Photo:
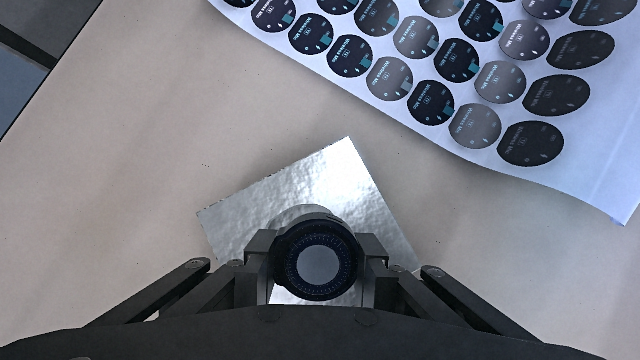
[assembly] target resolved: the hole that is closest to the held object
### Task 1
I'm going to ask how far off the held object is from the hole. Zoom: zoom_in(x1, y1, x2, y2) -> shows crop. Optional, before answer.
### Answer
zoom_in(230, 130, 410, 310)
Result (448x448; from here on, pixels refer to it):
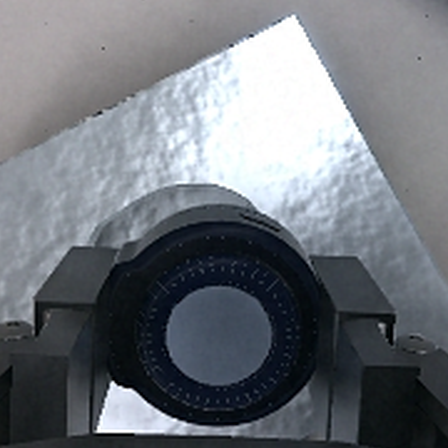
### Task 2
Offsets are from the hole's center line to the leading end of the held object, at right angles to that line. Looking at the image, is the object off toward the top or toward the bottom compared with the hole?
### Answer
It's off toward the bottom of the image.
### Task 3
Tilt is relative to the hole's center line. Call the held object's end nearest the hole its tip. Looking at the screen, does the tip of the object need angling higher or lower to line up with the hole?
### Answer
Lower
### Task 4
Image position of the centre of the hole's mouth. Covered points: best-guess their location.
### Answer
(184, 283)
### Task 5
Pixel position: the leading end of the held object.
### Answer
(212, 298)
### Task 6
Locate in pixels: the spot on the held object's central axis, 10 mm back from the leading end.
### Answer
(211, 328)
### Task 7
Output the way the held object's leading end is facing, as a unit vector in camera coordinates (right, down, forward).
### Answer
[-0.01, -0.15, 0.99]
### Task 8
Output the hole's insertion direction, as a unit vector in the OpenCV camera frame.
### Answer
[0.00, 0.15, 0.99]
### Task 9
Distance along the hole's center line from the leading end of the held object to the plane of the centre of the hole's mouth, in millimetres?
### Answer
Can't tell exactly when looking along the axis: roughly 0 to 10 mm. A side view would settle it.
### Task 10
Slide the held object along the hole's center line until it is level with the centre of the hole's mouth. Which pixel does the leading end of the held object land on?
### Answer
(212, 293)
